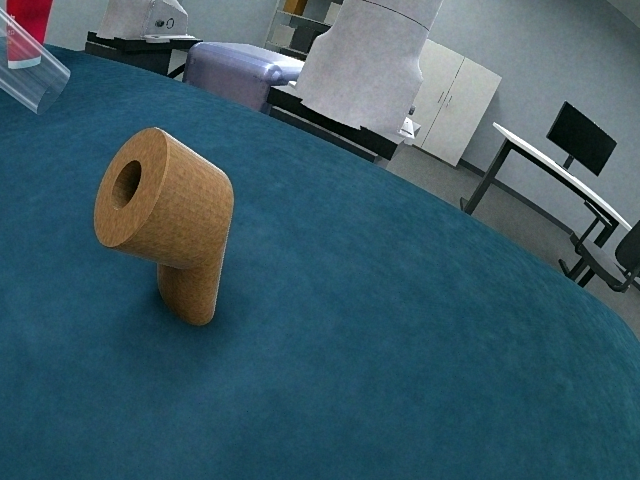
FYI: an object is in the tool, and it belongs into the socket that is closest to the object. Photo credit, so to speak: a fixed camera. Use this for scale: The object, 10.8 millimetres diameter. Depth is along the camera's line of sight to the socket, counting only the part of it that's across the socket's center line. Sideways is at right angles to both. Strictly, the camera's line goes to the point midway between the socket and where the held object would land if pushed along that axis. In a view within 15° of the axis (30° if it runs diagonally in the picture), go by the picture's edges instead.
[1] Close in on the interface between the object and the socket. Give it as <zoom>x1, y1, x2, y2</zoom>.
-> <zoom>0, 0, 330, 330</zoom>
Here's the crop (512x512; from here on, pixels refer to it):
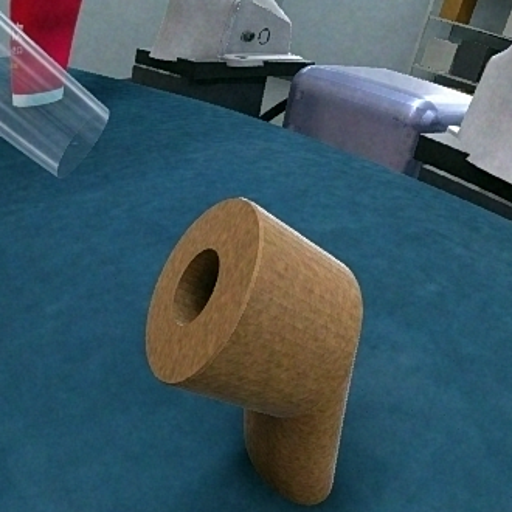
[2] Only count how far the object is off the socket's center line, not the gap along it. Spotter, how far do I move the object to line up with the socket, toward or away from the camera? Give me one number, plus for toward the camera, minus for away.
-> -9 mm
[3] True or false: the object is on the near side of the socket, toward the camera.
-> True
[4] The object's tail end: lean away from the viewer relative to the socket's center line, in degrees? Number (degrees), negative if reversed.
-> -10
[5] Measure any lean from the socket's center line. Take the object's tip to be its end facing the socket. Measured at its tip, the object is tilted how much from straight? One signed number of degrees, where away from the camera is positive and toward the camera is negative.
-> +10°
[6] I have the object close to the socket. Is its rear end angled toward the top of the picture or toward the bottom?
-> Top
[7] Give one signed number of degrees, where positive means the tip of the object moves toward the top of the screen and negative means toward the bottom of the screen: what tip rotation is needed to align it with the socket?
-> 5
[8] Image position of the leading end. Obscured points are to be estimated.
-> [81, 142]
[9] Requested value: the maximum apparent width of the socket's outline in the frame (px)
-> 83
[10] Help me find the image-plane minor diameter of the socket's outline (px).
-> 35
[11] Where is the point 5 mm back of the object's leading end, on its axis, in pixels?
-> [56, 122]
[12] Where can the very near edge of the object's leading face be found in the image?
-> [93, 146]
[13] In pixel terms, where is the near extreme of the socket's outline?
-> [210, 297]
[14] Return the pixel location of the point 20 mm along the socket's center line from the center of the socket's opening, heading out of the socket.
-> [100, 239]
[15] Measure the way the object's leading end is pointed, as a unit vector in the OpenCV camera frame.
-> [0.21, 0.27, 0.94]
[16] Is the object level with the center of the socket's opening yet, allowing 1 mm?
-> No
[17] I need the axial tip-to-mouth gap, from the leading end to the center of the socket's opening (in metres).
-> 0.032
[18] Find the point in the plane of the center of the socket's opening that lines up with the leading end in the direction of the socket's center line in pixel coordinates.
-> [244, 241]
